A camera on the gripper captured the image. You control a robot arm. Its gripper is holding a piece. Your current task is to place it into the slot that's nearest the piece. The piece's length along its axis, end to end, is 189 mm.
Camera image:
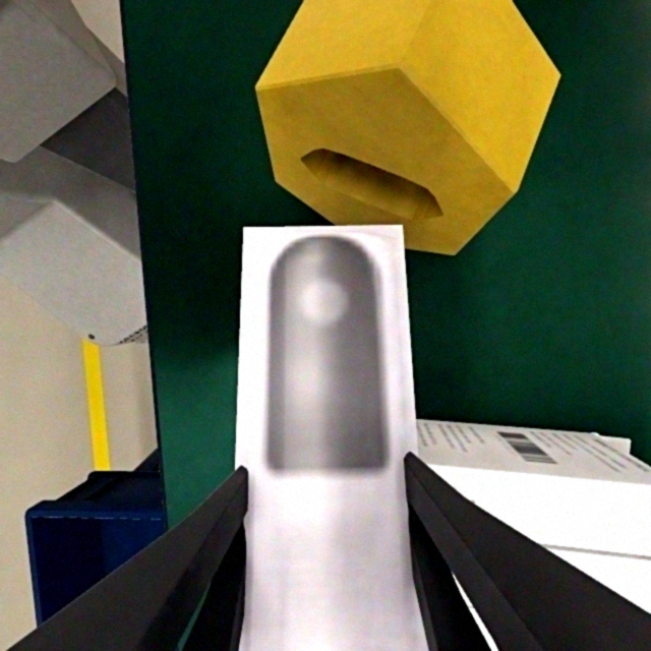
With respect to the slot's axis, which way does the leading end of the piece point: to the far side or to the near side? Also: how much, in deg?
Far side, 6°
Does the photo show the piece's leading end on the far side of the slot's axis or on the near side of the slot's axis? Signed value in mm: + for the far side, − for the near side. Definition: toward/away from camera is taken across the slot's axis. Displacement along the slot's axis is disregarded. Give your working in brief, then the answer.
Leading end at (323, 226), slot at (370, 186)
Gap along the axis ≈ 23.6 mm
Pushed straight in, it lands at (350, 169)
Its miss has a component of 5.6 px to the near side
Scale that way ≈ 1.65 px/mm
Offset = 5.6 / 1.65 = 3.4 mm
Final answer: -3.4
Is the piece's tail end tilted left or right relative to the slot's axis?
Right
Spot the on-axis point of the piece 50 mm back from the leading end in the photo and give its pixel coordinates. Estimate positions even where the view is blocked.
(325, 374)
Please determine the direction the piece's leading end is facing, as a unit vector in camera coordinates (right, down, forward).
[-0.02, -0.98, 0.21]
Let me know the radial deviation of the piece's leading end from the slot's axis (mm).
9.7 mm
